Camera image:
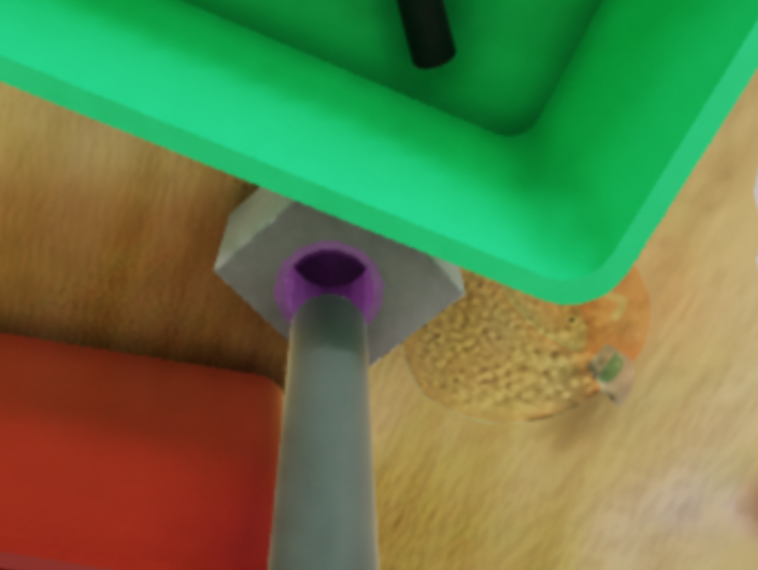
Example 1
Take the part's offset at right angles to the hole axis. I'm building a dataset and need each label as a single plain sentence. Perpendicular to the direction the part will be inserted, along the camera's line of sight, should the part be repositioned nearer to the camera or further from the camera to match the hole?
It should be repositioned nearer to the camera.

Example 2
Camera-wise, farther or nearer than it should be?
Farther

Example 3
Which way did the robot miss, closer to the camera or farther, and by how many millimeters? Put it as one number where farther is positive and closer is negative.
+3.8 mm
